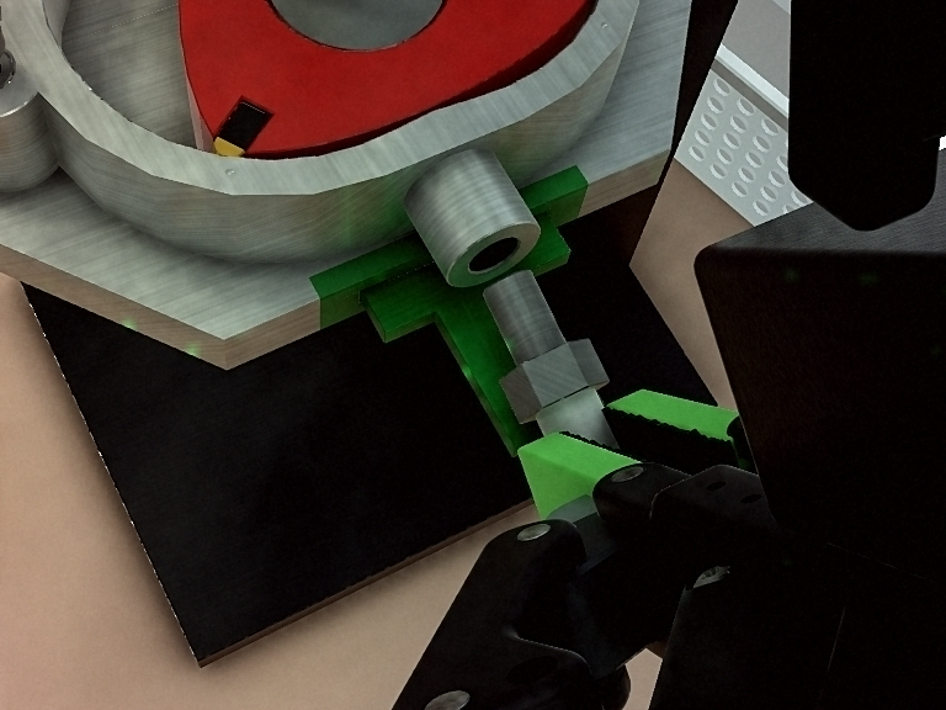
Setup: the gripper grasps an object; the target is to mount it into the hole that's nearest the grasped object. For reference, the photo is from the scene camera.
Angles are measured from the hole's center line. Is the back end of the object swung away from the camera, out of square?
Yes

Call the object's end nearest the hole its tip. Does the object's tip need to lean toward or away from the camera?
It needs to lean away from the camera.

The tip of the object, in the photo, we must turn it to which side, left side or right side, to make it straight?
left
